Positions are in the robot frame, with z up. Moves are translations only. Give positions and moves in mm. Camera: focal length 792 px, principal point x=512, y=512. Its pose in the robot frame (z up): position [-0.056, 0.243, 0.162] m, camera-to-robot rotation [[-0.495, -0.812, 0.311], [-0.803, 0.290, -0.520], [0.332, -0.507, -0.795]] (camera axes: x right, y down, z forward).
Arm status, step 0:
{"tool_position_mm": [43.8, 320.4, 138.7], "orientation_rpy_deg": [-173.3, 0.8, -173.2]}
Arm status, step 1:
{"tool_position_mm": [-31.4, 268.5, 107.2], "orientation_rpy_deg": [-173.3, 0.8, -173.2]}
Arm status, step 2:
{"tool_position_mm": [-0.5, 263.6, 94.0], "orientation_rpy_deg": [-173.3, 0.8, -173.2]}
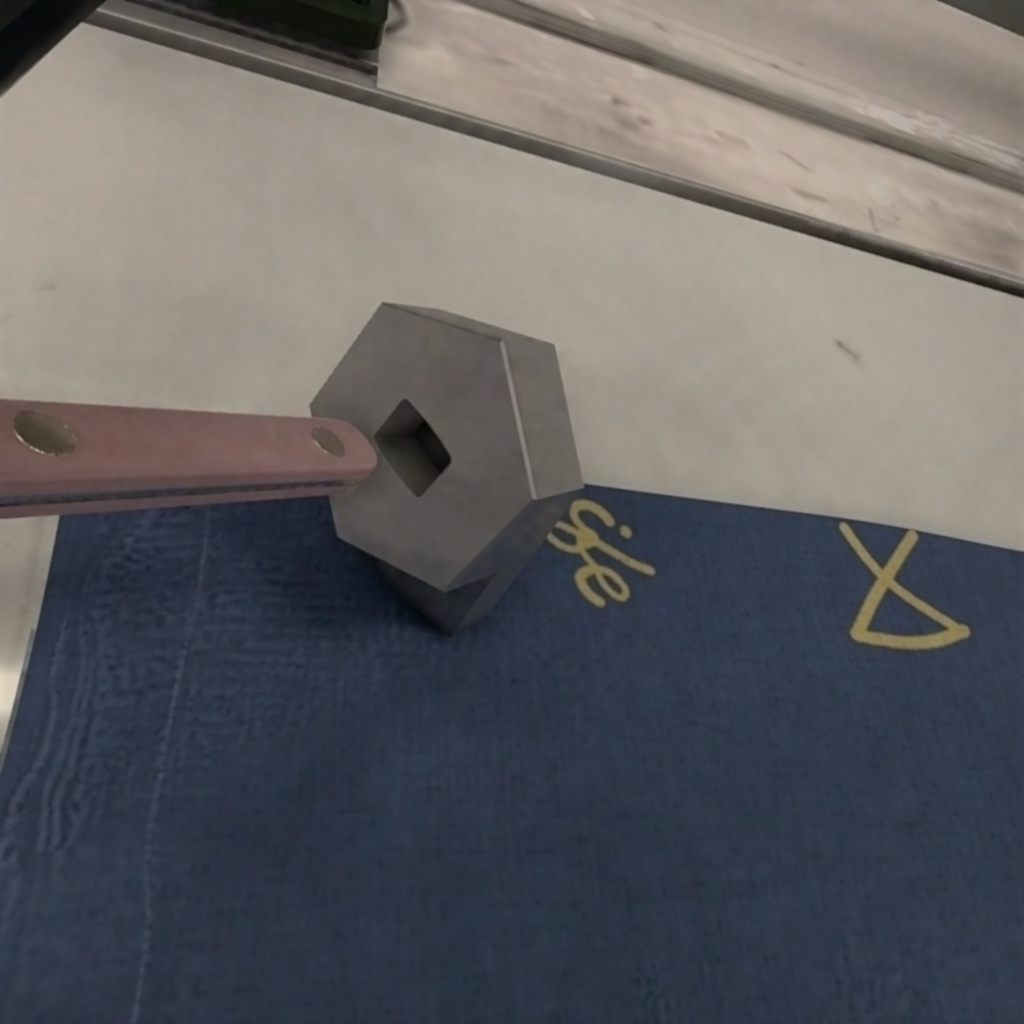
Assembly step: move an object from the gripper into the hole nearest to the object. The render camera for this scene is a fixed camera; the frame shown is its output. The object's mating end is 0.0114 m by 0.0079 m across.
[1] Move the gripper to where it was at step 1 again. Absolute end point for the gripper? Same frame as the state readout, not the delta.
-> [-31.4, 268.5, 107.2]
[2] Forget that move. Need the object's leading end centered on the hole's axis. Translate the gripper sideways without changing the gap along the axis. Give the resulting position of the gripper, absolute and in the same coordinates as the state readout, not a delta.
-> [-0.6, 263.3, 94.7]
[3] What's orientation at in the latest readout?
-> [-173.3, 0.8, -173.2]
